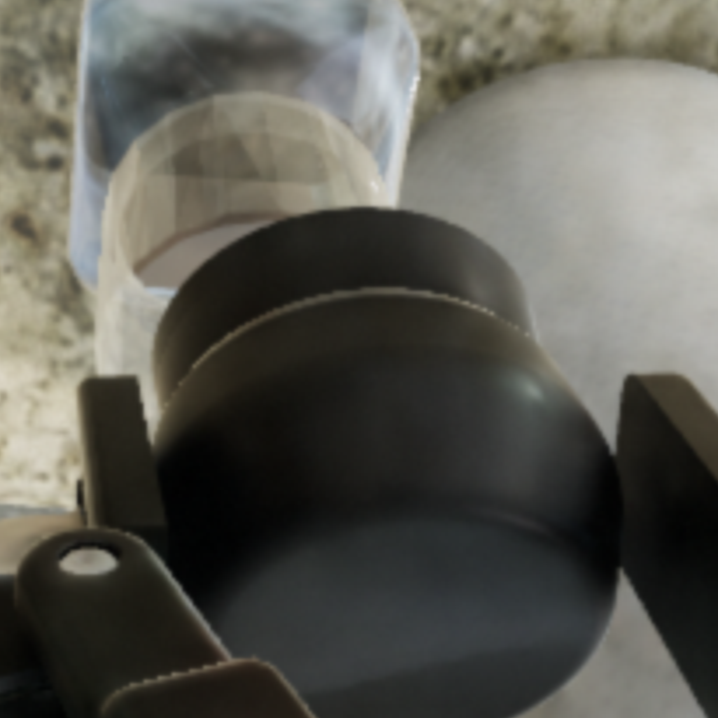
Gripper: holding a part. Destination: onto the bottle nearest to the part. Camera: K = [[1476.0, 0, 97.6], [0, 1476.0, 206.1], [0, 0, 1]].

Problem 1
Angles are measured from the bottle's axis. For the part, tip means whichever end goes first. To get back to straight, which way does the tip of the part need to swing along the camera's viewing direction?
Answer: Away from the camera
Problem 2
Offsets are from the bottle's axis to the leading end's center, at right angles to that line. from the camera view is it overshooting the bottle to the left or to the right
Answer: to the right
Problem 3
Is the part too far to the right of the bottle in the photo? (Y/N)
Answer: Y
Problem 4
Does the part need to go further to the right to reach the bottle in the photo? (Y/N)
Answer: N
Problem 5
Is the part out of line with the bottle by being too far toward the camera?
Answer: Yes
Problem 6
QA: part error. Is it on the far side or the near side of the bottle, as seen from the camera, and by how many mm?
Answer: Near side, 4.1 mm
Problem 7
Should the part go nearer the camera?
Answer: No
